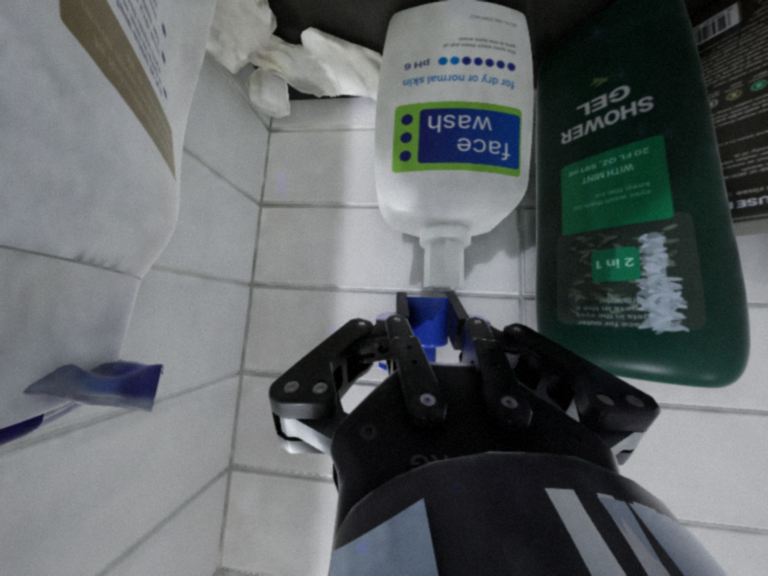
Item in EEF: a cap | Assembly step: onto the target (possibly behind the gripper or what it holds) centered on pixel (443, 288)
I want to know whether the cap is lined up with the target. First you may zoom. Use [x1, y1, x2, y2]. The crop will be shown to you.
[380, 270, 500, 390]
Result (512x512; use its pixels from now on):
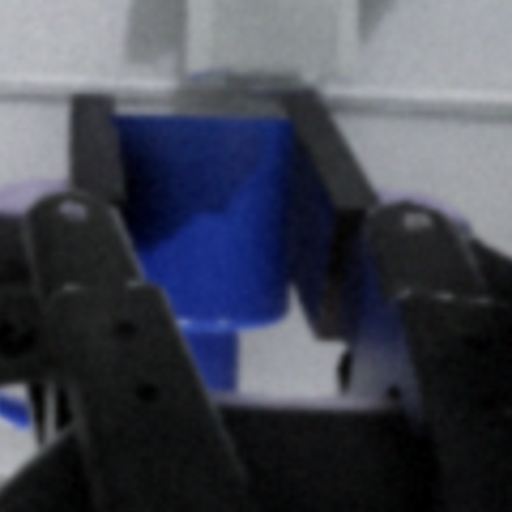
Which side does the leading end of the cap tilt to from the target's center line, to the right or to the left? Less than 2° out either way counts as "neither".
neither
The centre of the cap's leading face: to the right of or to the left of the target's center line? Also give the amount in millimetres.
Left, 11 mm
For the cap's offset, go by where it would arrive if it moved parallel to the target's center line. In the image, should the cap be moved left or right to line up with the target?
Right
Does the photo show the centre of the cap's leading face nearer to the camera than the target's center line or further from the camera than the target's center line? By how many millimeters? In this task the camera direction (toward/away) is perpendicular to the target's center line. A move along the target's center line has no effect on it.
Unclear from this view: somewhere between 9 mm nearer and 12 mm further. I'd look again from closer, or from another side.
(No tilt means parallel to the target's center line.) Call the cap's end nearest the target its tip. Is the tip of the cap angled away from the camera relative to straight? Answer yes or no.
no
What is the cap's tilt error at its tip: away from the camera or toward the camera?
The tip is off by 5° toward the camera.
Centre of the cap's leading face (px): (198, 116)
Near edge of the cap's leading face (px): (195, 115)
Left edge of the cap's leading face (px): (102, 114)
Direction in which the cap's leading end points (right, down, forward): [0.03, -1.00, 0.04]
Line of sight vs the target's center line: 83°
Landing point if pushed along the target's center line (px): (199, 83)
